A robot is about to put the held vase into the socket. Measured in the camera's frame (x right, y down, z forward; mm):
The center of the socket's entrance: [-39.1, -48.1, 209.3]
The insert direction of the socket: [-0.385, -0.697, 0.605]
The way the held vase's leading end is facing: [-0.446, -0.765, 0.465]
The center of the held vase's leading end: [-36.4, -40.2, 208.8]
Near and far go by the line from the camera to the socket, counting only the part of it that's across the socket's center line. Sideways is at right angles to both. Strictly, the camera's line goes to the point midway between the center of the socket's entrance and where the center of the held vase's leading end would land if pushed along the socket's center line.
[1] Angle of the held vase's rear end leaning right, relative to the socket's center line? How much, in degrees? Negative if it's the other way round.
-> 2

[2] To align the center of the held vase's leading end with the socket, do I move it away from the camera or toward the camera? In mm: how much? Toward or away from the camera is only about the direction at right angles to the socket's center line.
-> toward, 4.7 mm

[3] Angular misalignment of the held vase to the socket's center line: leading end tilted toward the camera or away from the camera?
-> toward
